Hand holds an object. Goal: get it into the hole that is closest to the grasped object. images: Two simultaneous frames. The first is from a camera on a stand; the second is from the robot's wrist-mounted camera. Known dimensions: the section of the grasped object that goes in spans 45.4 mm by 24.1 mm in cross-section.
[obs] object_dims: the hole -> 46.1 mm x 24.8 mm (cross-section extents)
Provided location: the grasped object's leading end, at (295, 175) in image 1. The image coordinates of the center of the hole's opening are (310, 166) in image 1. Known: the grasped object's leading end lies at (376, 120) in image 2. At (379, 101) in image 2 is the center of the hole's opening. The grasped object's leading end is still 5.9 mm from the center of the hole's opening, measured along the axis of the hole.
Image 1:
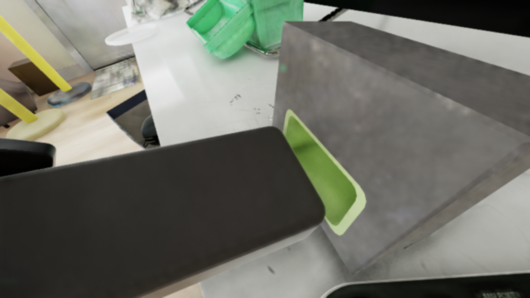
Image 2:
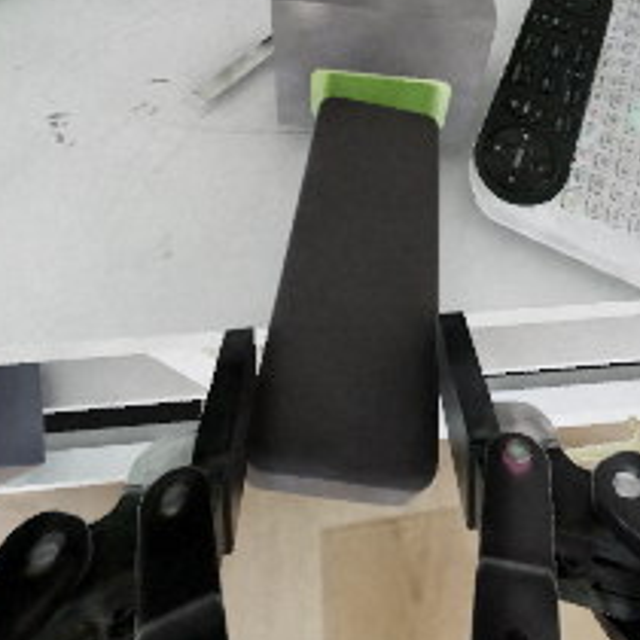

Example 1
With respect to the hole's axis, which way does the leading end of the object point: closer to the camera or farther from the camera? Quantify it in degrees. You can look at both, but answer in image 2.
0 deg

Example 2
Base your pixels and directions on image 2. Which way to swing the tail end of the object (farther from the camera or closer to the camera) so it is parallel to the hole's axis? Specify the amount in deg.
0 deg

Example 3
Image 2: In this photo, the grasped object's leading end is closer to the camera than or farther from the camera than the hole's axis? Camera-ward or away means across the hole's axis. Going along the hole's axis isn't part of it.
Farther

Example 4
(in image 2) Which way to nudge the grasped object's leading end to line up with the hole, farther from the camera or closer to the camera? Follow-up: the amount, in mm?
4.6 mm closer

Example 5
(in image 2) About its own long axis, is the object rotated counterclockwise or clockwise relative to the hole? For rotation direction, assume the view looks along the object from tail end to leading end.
Clockwise

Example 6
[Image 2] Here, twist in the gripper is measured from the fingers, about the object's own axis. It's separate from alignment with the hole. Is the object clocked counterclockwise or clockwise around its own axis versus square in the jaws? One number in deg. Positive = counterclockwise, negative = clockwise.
-11
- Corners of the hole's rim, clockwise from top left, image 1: (289, 112), (360, 193), (334, 229), (282, 151)
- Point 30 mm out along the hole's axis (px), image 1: (241, 185)
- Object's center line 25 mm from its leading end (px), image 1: (239, 192)
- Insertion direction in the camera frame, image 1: [0.93, -0.21, 0.31]
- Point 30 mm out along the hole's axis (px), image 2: (372, 166)
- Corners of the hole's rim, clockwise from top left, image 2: (319, 72), (443, 84), (434, 128), (319, 116)
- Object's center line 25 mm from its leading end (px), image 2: (370, 176)
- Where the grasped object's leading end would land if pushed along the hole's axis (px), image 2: (377, 108)
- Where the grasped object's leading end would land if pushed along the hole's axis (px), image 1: (307, 172)
